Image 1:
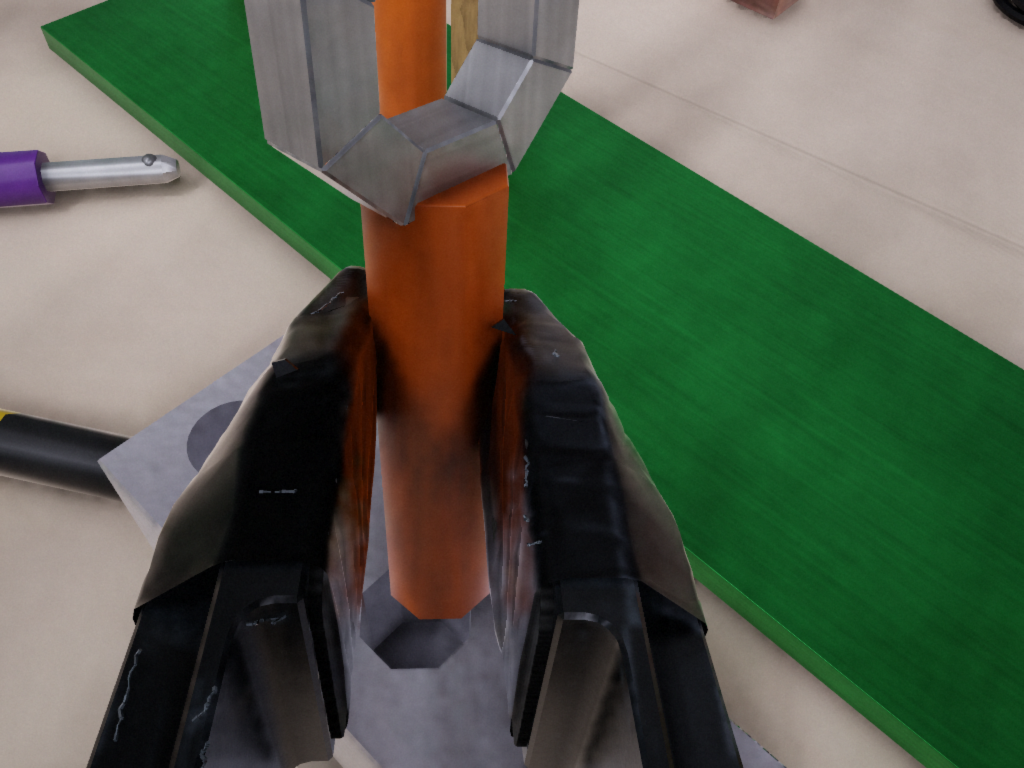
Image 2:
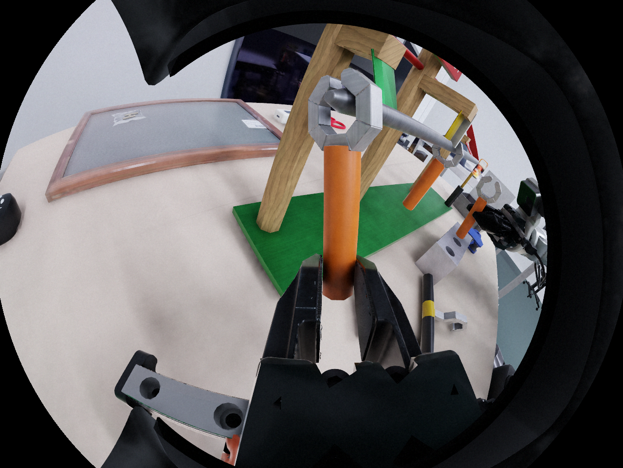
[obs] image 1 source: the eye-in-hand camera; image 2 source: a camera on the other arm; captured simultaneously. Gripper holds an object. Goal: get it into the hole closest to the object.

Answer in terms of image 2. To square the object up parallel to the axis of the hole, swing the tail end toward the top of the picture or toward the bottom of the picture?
down
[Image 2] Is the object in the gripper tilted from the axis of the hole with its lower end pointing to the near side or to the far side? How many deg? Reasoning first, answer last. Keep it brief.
If it were straight, the object would be seen about 73° from end-on
It's seen about 63° from end-on
Its tail end leans 73 - 63 = 10° to the near side, so its lower end points to the far side
Answer: far side, 10°
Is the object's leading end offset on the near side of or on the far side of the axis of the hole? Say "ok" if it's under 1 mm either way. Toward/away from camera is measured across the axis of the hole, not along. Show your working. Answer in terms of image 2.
Image 2: lower end at (459, 235), hole at (457, 241)
Image 1: lower end at (440, 578), hole at (416, 613)
Let g be the gap along the axis, d the offset away from image 2's camera, and s the offset downward in image 2
s ≈ -4.2 mm
In image 2 it looks 9.5 mm out along the axis: 0.95 g + 0.32 d = 9.5
In image 1 it looks 4.8 mm out along the axis: 0.37 g - 0.75 d - 0.55 s = 4.8
Solving: g = 9.5 mm, d = 1.4 mm
Answer: far side
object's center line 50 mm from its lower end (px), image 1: (437, 318)
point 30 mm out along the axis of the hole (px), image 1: (409, 529)
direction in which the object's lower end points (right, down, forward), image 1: [-0.05, 0.76, 0.65]
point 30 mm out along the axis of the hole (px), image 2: (470, 228)
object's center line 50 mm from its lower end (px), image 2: (477, 209)
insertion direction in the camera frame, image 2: [-0.36, 0.66, 0.66]
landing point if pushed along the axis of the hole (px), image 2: (455, 239)
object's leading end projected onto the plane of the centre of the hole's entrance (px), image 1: (441, 602)
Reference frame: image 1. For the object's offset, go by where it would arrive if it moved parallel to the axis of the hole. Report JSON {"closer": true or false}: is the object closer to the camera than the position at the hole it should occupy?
{"closer": false}
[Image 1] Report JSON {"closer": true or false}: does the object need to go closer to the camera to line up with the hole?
{"closer": true}
